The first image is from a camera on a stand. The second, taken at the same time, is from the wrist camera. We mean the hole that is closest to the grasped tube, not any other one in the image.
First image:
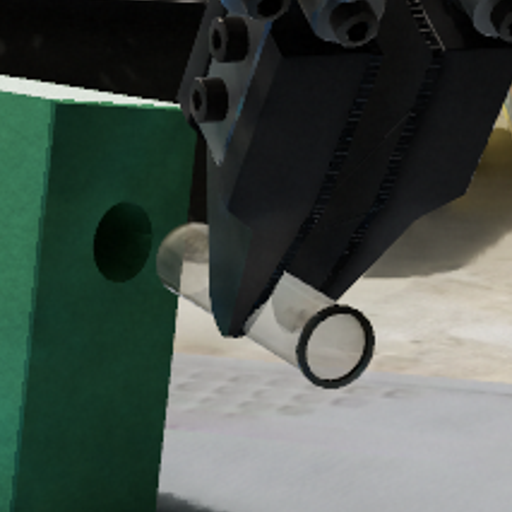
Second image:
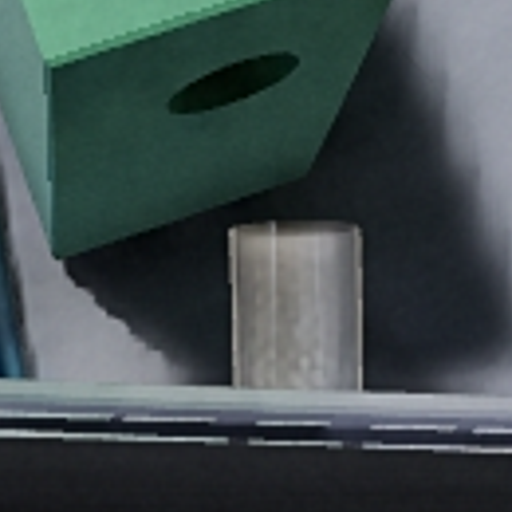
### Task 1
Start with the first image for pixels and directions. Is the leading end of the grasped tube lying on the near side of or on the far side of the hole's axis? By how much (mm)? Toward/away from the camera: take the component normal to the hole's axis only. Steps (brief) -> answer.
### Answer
The first image: leading end at (190,258), hole at (123,242)
The second image: leading end at (294,228), hole at (233,84)
Let g be the gap along the axis, d the offset away from the first image's camera, and s the offset downward in the first image
s ≈ 0.2 mm
In the first image it looks 9.9 mm out along the axis: 0.7 g + 0.71 d = 9.9
In the second image it looks 0.5 mm across the axis (right is positive): 0.94 d - 0.34 s = 0.5
Solving: g = 13.5 mm, d = 0.6 mm
So: 0.6 mm to the far side
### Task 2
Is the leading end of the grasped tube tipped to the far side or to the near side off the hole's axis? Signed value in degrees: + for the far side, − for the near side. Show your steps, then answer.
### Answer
Leading end at (190,258)
30 mm back along its center line: (286,317)
If it were straight, that would be at (346,292)
The difference has a component of 42.8 px to the near side
At about 4.83 px/mm, that's 42.8 / 4.83 = 8.9 mm
Its back end leans asin(8.9 / 30) = 17° that way, so its leading end points to the far side
So: +17
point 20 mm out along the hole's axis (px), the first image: (220,263)
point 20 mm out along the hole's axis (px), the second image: (317,303)
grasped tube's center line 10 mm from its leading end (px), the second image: (297,348)
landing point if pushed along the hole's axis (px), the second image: (238,83)
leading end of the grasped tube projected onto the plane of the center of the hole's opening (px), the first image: (125,244)
